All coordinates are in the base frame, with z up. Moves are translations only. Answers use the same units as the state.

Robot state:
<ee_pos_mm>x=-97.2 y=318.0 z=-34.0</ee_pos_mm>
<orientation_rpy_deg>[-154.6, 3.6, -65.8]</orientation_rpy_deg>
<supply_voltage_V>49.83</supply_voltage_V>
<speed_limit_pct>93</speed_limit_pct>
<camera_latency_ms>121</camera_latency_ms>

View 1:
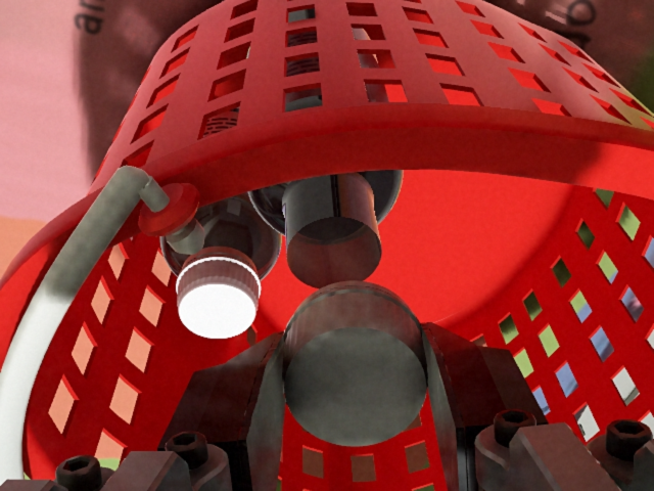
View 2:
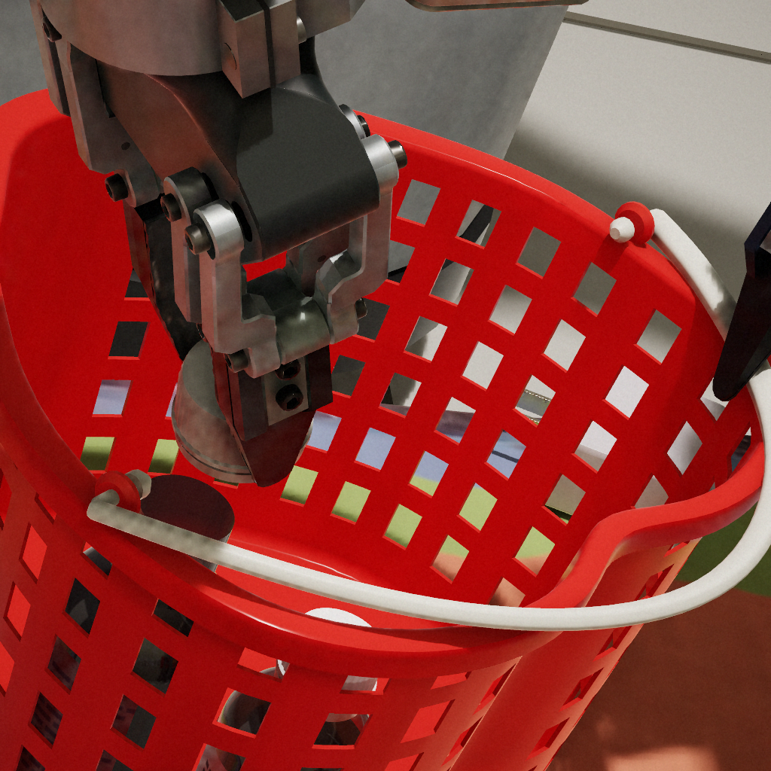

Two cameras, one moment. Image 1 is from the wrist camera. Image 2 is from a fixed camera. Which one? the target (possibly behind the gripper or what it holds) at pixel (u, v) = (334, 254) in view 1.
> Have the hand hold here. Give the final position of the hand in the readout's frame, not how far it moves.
x=-97.2 y=318.0 z=-34.0
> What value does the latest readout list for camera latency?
121 ms
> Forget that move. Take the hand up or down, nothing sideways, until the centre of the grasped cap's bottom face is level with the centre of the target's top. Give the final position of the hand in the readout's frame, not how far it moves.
x=-97.2 y=318.0 z=-52.7
